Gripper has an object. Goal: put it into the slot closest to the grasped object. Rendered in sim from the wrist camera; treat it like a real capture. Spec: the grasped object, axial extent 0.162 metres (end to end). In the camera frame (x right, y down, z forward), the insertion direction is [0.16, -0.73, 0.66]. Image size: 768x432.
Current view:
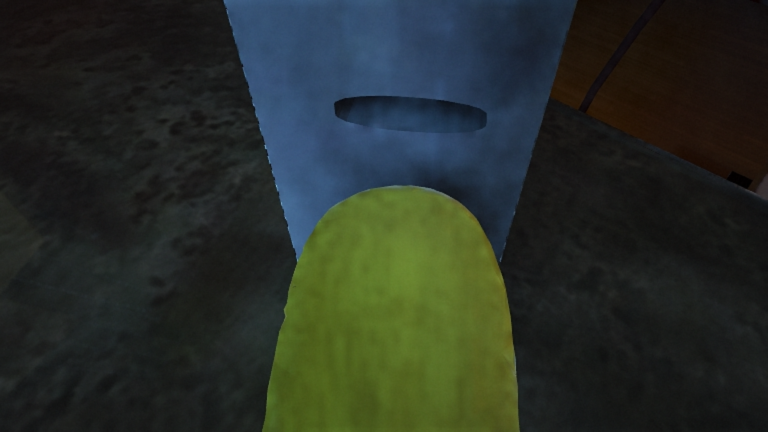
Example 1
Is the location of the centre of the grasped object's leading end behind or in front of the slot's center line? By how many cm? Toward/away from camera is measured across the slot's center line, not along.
0.02 cm in front
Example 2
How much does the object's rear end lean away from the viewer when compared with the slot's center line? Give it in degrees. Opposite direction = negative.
0
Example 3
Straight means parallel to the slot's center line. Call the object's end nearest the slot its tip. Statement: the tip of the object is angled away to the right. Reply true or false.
false
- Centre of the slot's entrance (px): (409, 114)
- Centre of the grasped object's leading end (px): (398, 189)
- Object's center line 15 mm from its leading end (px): (398, 293)
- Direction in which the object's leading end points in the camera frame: [0.03, -0.76, 0.65]
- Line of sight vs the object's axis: 46°
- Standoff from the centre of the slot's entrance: 1.62 cm
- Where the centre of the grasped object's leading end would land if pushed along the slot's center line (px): (413, 114)
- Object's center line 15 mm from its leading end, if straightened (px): (379, 290)
